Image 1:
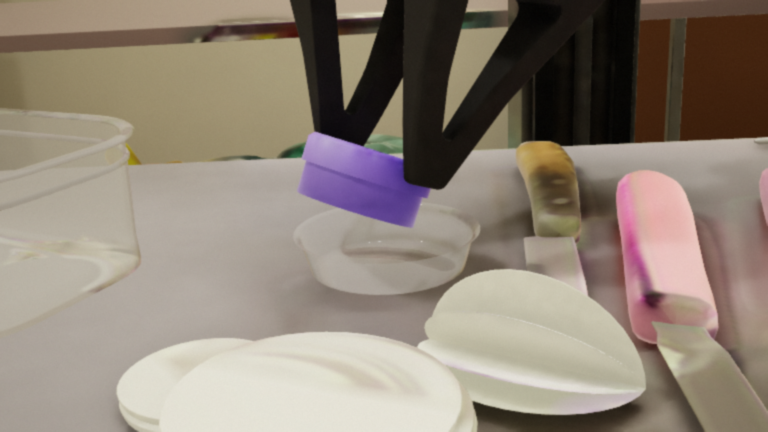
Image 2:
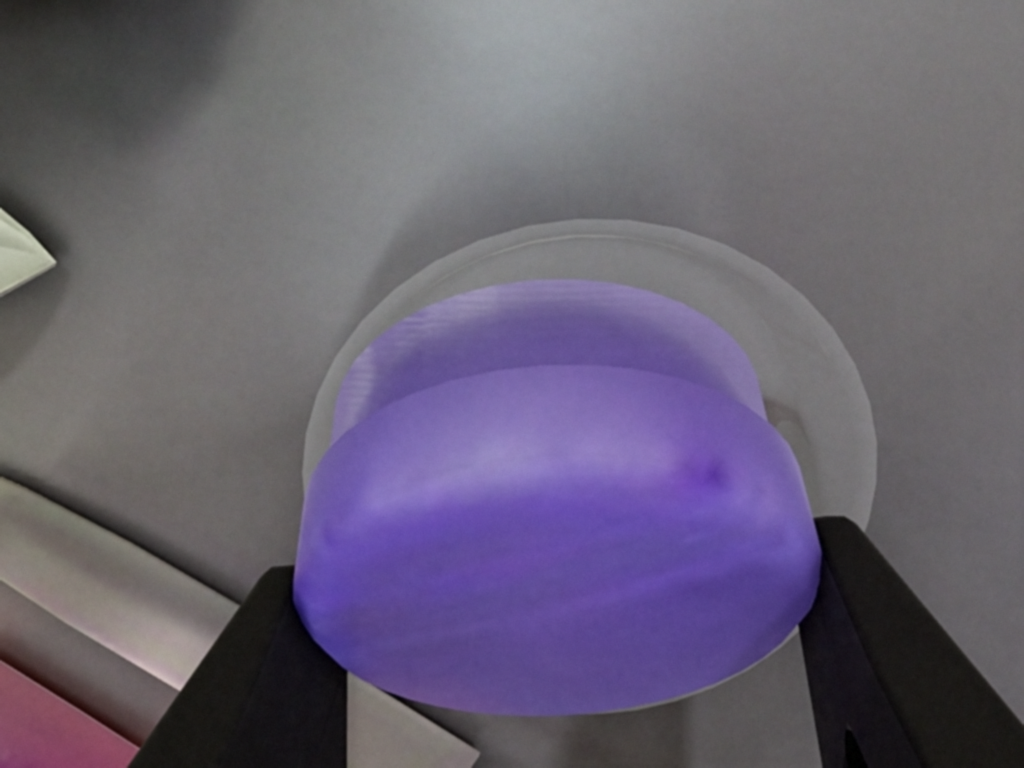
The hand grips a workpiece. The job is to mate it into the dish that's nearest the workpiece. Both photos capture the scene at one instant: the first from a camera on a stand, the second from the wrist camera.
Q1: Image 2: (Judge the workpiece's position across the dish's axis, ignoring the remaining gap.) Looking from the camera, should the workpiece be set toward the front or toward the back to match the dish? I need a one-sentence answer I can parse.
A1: It should be set toward the back.
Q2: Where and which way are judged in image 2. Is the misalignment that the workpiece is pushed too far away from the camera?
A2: No
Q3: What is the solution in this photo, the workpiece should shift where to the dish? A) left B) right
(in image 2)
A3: B
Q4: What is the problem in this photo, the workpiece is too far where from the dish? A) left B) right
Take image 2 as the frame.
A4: A
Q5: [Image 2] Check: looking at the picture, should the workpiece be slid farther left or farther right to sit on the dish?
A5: Farther right
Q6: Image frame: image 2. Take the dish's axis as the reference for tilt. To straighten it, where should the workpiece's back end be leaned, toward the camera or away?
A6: It should be leaned toward the camera.
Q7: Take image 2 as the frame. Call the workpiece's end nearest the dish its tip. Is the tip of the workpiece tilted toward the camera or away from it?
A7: toward
